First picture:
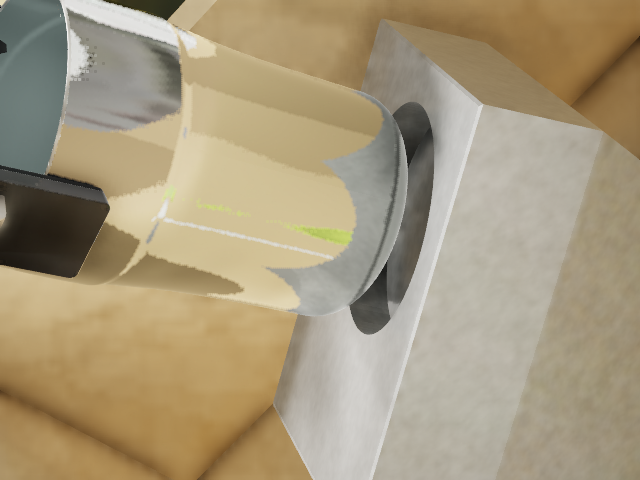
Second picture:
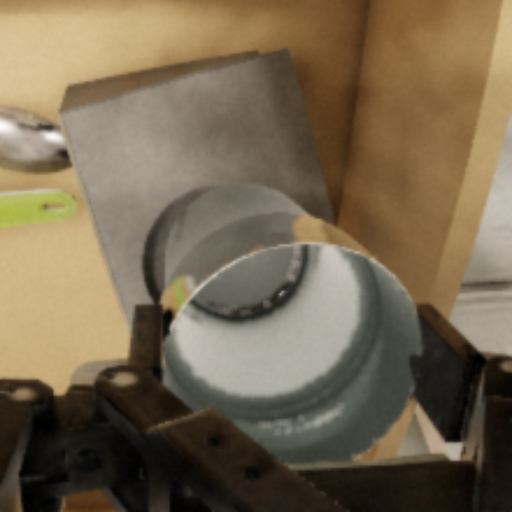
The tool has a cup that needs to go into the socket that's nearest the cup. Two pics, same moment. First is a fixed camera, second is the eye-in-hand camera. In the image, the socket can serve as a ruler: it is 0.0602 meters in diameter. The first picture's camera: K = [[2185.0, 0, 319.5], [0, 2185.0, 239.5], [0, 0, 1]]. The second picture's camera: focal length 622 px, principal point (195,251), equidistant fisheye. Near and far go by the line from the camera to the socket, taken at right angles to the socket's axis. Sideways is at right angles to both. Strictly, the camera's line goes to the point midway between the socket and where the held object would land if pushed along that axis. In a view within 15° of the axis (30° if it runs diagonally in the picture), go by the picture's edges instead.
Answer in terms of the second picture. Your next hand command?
Tilt the cup's rear end 12 degrees toward the top of the picture and 5 degrees away from the viewer, pivoting on its leading end. Shift the cup 6.7 mm toward the bottom of the picture and 4.3 mm toward the viewer. Then guide it straight in.
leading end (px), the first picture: (355,209)
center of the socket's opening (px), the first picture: (388,217)
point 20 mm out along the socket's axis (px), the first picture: (314,202)
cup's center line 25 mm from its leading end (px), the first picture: (271,188)
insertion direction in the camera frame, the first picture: [0.94, 0.19, 0.28]
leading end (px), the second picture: (239,253)
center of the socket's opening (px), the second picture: (217,261)
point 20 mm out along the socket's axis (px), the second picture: (232,270)
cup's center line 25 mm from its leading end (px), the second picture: (249,275)
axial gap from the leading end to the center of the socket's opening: 6.6 mm
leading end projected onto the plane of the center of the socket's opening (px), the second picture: (234,251)
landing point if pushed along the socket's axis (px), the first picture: (379,214)
